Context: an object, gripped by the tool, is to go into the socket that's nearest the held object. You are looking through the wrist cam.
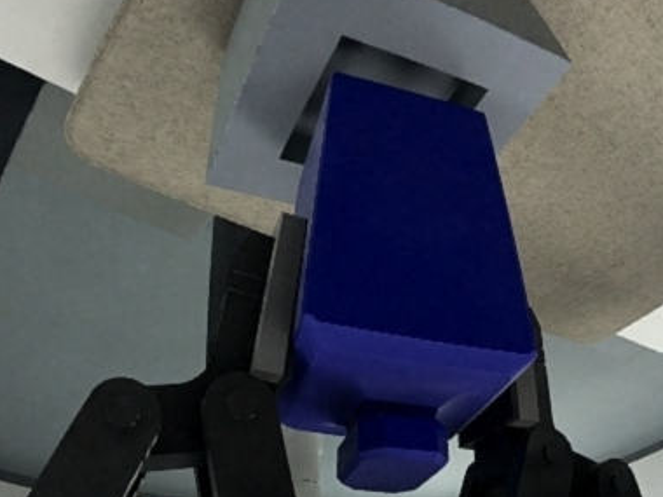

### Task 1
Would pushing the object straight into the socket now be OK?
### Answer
Not yet. Swing the object's back end 7° right and 6° away from the camera, pivoting on its leading end. Turn it 9° clockwise, as seen from its back end. Then push it straight in.
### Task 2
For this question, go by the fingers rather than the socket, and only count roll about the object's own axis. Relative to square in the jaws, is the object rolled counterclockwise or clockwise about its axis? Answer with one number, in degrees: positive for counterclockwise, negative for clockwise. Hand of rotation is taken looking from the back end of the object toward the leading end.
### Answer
6
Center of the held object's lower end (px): (387, 150)
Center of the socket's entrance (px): (381, 123)
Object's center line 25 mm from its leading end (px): (387, 210)
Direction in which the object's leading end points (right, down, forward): [-0.01, -0.69, 0.73]
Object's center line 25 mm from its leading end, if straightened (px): (400, 215)
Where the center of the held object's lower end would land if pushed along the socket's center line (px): (381, 124)
